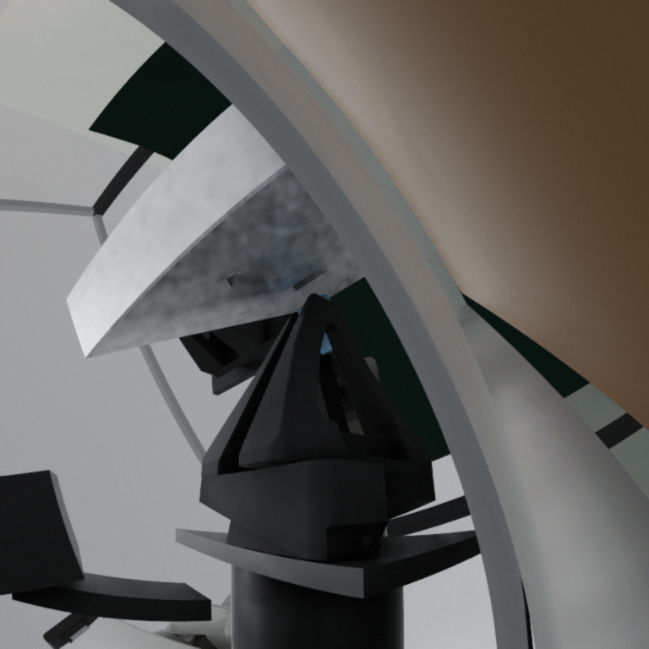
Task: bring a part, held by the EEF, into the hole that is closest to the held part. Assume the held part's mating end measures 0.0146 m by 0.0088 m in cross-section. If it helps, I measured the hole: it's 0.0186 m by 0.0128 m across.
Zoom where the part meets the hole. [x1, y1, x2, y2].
[260, 240, 360, 340]
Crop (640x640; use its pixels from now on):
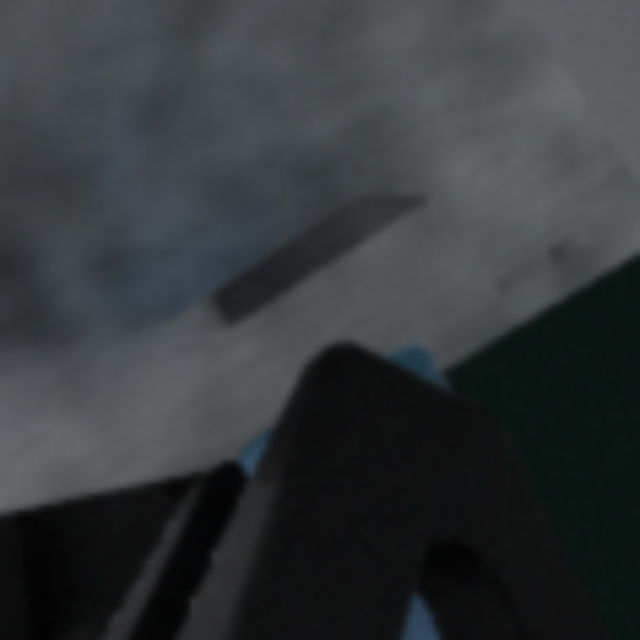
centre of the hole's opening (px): (293, 264)
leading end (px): (321, 395)
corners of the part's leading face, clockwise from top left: (224, 455), (331, 366), (421, 333), (312, 421)
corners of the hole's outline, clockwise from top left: (149, 334), (366, 192), (432, 197), (228, 329)
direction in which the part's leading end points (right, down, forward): [-0.48, -0.87, 0.08]
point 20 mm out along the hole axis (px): (431, 515)
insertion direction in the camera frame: [-0.48, -0.88, 0.06]
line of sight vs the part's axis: 81°
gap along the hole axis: 9.0 mm
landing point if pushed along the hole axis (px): (261, 284)
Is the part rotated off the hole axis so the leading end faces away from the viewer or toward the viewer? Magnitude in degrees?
1° away
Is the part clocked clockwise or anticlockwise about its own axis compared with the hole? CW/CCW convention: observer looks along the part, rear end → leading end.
anticlockwise
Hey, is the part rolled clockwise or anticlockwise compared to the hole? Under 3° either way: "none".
anticlockwise
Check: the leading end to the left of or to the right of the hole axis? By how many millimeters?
2.6 mm left
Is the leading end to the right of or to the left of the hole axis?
left
